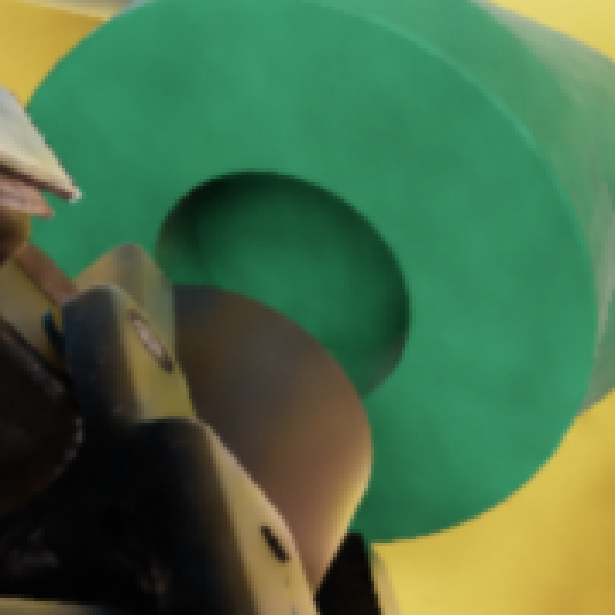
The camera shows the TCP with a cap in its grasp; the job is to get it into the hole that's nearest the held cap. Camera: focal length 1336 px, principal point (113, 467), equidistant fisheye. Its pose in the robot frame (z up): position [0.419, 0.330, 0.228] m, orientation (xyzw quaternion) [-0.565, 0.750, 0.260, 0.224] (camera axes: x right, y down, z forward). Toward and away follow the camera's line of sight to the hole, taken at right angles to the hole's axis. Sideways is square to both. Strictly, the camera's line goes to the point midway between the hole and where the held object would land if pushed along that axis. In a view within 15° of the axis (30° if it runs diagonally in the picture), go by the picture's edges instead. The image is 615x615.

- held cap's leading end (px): (218, 422)
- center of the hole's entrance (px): (277, 296)
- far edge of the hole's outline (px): (220, 383)
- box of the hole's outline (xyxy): [152, 171, 409, 410]
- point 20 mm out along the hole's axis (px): (225, 372)
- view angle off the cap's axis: 43°
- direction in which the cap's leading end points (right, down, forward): [0.42, -0.60, 0.68]
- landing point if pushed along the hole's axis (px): (313, 276)
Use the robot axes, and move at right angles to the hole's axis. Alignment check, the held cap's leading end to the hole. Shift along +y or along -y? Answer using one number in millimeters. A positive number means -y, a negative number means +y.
-7
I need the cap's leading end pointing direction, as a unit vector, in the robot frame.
[0.50, -0.01, -0.87]
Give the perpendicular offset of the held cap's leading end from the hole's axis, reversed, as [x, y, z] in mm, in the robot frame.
[-0.8, 6.7, -0.4]
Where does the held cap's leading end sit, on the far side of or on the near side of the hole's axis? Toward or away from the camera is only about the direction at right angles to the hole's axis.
near side
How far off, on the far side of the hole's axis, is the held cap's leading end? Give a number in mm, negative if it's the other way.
-6
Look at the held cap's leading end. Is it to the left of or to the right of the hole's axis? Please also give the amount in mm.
3 mm right
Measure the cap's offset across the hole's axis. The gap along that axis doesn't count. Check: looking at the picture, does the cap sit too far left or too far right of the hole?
Too far right
